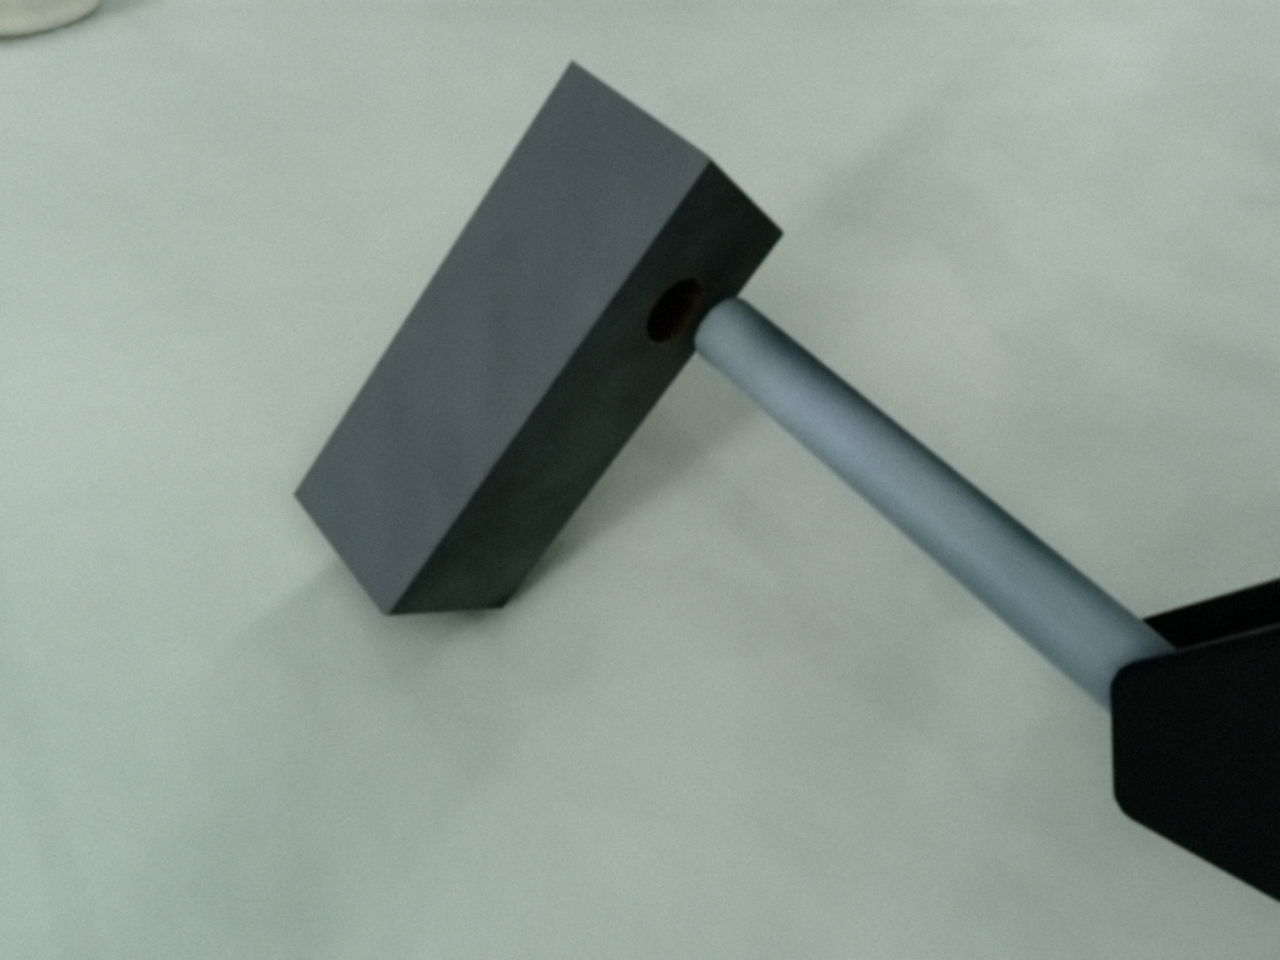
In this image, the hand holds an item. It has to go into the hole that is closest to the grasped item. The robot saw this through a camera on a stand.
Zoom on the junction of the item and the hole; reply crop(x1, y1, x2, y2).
crop(530, 170, 880, 520)
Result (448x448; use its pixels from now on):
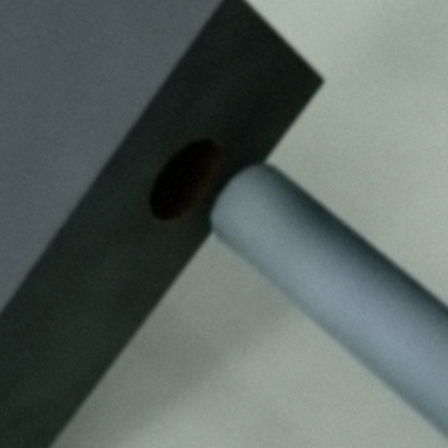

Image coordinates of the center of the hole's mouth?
[185, 181]

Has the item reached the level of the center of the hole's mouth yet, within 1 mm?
No

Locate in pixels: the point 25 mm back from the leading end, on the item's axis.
[411, 341]

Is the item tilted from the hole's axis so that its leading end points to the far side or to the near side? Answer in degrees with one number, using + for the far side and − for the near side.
1

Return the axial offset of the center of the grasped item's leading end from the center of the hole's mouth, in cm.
0.62 cm

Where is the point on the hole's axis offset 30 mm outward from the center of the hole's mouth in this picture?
[388, 349]

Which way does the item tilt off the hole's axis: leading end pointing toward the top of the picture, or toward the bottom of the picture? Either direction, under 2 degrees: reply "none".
none

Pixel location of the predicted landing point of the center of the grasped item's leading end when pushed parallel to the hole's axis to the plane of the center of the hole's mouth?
[200, 164]

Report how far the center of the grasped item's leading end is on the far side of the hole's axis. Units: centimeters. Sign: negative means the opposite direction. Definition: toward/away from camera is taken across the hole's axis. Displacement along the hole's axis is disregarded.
0.04

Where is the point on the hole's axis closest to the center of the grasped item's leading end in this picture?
[224, 212]

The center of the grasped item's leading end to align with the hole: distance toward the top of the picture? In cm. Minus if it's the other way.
-0.24

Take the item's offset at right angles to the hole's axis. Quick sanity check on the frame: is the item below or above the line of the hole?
Above

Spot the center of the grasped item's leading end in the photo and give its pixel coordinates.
[239, 196]
